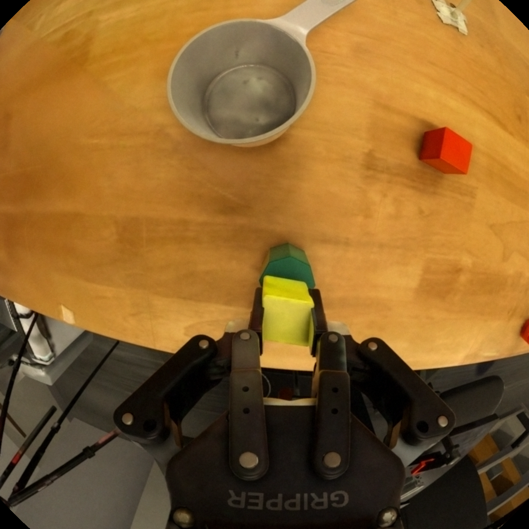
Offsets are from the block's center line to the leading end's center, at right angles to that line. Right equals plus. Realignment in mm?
2.9 mm
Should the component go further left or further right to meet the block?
right
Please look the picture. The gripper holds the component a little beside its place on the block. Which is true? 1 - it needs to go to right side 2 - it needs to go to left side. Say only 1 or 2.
1
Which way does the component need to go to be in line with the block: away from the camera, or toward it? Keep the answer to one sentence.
It needs to go toward the camera.
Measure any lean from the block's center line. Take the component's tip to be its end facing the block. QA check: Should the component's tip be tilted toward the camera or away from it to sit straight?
The tip should be tilted 4° toward the camera.
